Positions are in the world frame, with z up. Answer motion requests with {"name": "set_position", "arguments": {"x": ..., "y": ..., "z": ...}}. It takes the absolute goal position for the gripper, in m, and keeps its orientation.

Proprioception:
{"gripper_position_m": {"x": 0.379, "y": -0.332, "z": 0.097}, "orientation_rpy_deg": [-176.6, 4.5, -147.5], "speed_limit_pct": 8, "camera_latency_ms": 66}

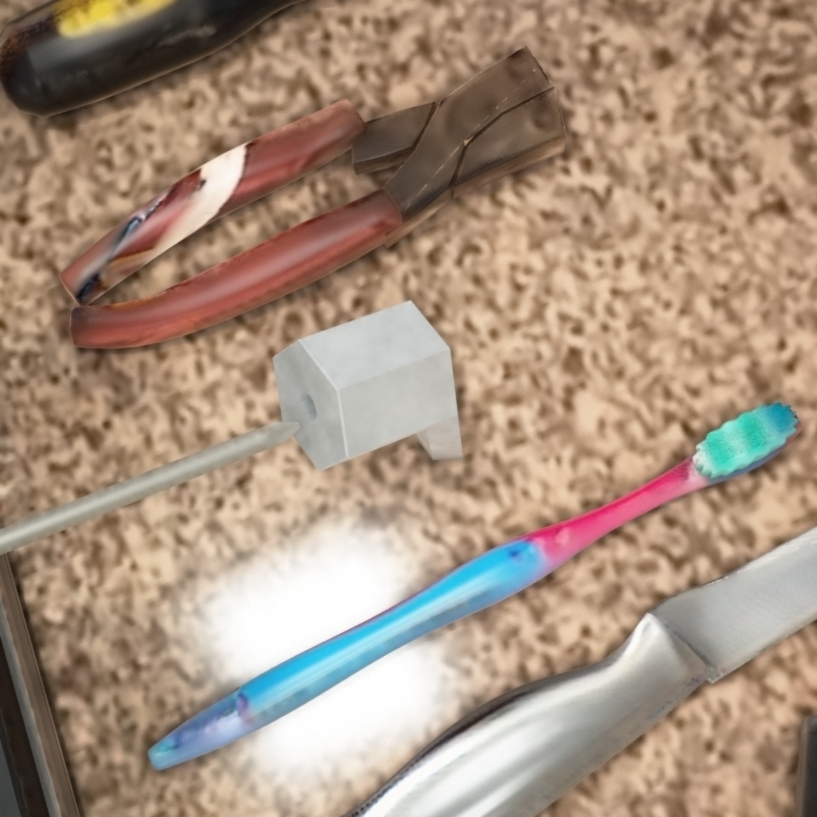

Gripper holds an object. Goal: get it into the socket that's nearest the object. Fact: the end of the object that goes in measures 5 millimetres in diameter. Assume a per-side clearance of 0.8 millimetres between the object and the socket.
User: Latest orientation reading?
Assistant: [-176.6, 4.5, -147.5]
